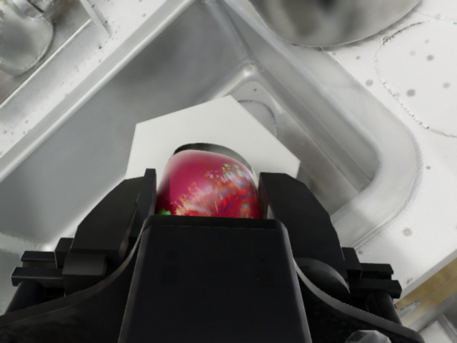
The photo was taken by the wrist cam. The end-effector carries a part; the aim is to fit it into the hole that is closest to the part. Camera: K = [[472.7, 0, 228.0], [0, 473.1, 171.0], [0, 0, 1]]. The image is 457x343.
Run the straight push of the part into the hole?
Yes. It's lined up and straight, so push it straight in.
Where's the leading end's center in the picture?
[207, 199]
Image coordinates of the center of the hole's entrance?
[208, 189]
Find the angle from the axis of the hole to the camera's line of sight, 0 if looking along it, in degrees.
10
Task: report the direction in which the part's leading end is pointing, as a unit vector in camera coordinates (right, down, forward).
[-0.04, -0.11, 0.99]
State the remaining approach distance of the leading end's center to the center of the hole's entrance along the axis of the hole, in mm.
Can't tell exactly from nearly end-on: probably 6 to 28 mm. A side view would help.
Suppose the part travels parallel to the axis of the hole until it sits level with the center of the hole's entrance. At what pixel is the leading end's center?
[208, 189]
